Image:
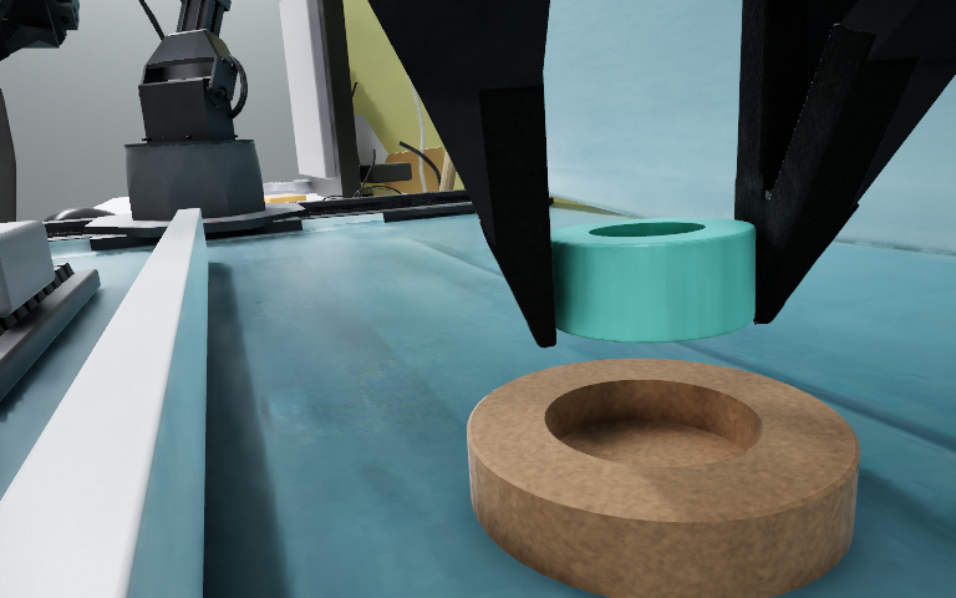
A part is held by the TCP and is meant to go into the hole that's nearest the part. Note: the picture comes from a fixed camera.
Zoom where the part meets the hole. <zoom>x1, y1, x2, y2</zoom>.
<zoom>450, 100, 900, 550</zoom>
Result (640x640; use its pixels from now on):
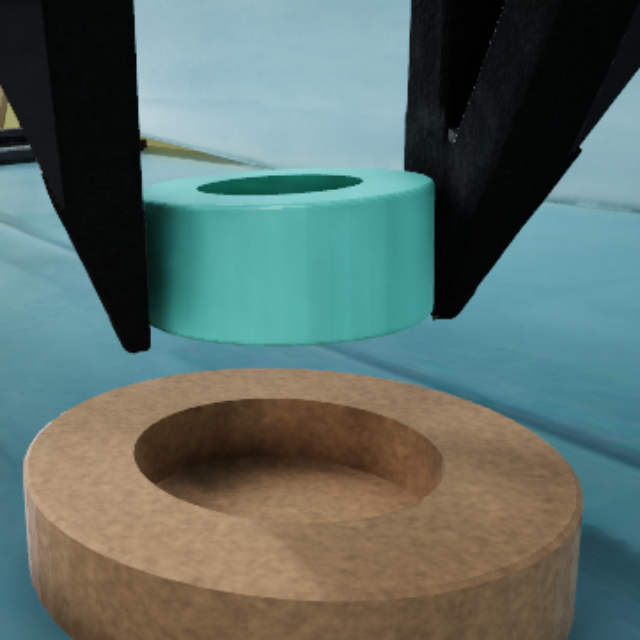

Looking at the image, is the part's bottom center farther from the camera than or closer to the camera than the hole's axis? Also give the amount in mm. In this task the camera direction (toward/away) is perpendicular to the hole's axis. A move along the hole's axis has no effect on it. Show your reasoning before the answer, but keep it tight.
Bottom at (281, 308), hole at (283, 450)
Gap along the axis ≈ 22.5 mm
Pushed straight in, it lands at (280, 444)
Its miss has a component of 5.9 px farther from the camera
Scale that way ≈ 2.56 px/mm
Offset = 5.9 / 2.56 = 2.3 mm
So: farther, 2.3 mm

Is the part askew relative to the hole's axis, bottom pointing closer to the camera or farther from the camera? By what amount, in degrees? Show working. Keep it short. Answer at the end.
If it were straight, the part would be seen about 75° from end-on
It's seen about 76° from end-on
Its top leans 76 - 75 = 1° farther from the camera, so its bottom points closer to the camera
So: closer, 1°

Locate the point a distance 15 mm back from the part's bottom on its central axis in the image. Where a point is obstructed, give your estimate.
(278, 210)

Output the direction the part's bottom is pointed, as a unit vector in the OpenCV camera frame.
[0.08, 0.97, 0.21]

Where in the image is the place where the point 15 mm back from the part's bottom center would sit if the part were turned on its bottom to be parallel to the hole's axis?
(281, 211)
